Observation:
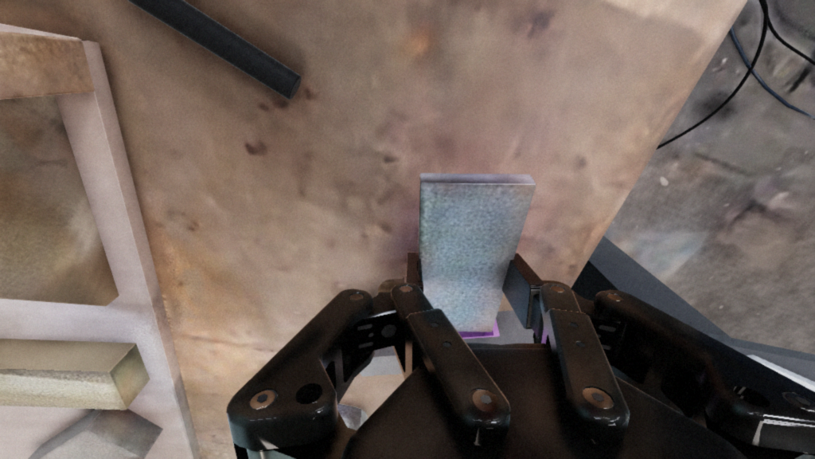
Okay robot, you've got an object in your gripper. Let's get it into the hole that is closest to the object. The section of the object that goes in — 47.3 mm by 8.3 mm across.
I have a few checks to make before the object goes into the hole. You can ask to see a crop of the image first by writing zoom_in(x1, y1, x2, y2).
zoom_in(350, 130, 620, 400)
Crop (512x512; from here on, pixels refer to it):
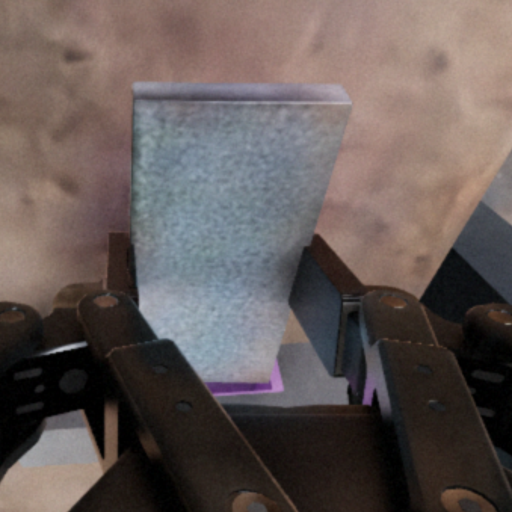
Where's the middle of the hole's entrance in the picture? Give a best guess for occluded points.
(195, 378)
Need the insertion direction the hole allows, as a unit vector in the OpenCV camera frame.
[0.06, 0.62, 0.78]
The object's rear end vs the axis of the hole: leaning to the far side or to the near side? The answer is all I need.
far side
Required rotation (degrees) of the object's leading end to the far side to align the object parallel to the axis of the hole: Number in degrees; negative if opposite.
12
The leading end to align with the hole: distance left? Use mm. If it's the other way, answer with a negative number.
0
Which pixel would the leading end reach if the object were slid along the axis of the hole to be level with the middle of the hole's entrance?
(195, 379)
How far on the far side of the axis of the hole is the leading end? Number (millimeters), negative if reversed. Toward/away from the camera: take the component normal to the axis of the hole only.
0
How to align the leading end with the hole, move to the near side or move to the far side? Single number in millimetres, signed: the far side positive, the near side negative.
0
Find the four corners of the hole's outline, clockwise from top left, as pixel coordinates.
(121, 367), (265, 357), (272, 389), (123, 399)
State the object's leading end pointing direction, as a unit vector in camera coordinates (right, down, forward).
[0.00, 0.76, 0.65]
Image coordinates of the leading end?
(196, 372)
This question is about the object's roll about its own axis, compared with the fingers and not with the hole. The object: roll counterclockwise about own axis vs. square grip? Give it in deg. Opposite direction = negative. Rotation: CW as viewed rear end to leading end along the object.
0
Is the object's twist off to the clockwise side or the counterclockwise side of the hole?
clockwise
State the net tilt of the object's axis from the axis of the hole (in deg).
12
